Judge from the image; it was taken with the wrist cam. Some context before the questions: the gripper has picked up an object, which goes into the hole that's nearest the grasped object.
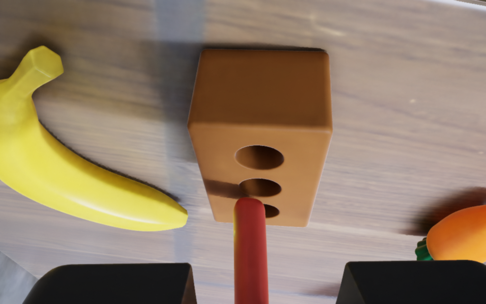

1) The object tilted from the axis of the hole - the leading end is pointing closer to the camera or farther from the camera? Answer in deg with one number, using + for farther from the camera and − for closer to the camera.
+9.9
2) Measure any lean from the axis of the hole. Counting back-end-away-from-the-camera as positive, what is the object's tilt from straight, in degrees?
-9.9 degrees
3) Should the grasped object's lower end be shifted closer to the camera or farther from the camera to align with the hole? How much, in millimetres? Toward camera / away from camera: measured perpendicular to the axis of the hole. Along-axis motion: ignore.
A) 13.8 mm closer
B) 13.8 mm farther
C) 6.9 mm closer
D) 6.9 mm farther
C
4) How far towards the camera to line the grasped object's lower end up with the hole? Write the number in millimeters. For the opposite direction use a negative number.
+6.9
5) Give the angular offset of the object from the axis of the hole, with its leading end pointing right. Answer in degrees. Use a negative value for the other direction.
-0.9
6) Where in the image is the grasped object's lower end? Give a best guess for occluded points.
x=248, y=201
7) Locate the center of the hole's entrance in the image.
x=259, y=188
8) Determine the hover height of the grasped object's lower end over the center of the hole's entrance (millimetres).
4.2
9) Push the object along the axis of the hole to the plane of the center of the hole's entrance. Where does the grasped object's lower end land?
x=249, y=193
